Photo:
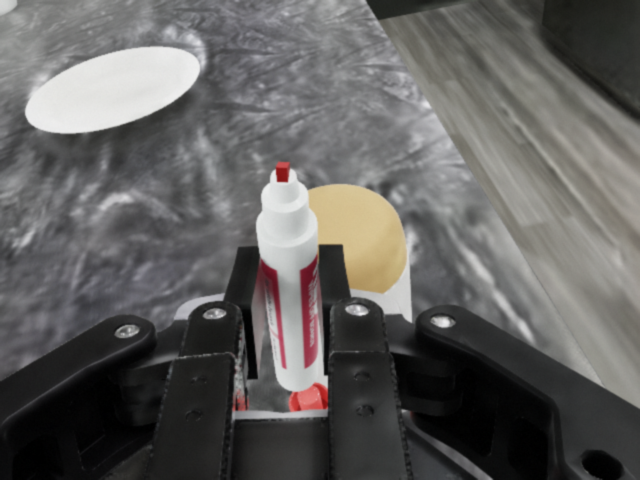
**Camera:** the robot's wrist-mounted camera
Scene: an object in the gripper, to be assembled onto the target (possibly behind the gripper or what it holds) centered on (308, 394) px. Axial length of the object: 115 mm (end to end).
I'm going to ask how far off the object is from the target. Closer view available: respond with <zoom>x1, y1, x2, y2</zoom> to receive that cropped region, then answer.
<zoom>260, 310, 370, 420</zoom>
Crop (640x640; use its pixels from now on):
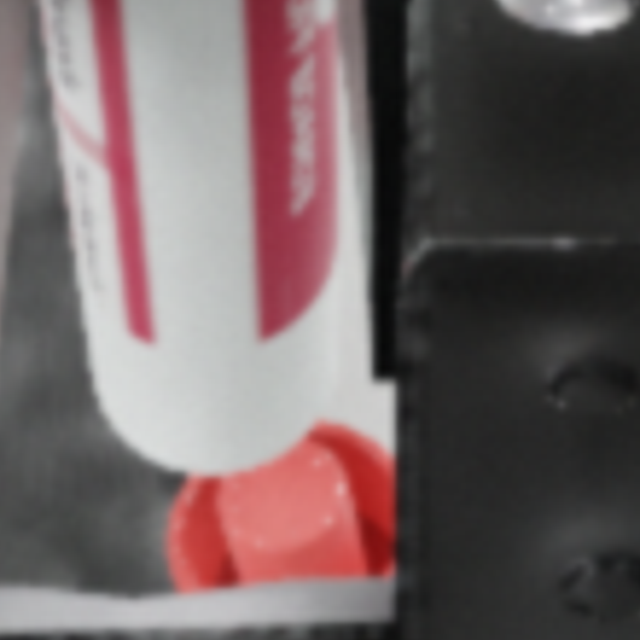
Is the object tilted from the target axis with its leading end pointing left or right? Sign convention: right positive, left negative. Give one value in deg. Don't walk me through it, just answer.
-5
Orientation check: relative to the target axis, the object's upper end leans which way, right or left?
right
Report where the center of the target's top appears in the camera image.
(281, 490)
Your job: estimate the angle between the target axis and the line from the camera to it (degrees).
34
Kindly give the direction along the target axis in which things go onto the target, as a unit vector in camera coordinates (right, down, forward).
[0.14, 0.73, 0.66]
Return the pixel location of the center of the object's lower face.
(215, 363)
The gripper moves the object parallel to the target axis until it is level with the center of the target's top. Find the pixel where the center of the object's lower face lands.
(254, 498)
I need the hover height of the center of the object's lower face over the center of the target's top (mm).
17
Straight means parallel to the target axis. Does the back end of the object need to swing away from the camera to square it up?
Yes
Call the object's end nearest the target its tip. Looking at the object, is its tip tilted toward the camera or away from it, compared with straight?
away
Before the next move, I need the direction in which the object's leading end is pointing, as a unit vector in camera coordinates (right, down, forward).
[0.00, 0.63, 0.78]
